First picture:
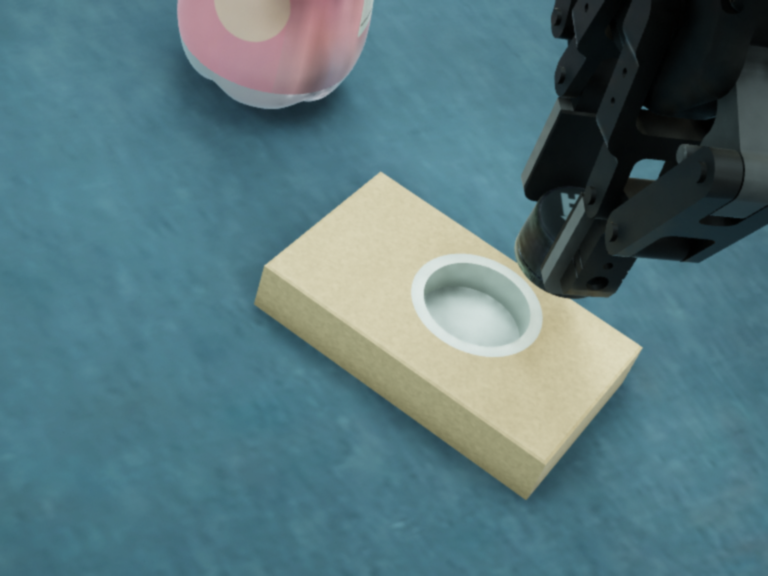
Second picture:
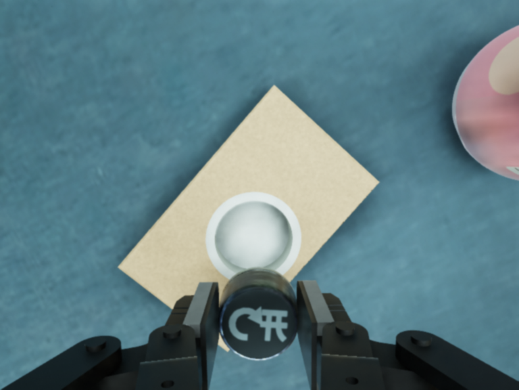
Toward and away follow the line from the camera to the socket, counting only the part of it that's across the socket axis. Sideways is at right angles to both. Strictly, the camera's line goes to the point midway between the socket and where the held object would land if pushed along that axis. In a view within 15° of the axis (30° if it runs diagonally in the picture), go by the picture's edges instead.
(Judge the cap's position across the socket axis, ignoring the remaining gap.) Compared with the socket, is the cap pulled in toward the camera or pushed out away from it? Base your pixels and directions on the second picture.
Pushed out
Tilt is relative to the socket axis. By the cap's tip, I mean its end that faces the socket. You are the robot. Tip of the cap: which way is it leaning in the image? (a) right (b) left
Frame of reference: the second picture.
a
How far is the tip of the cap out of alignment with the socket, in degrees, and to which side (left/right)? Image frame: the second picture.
5 degrees, right
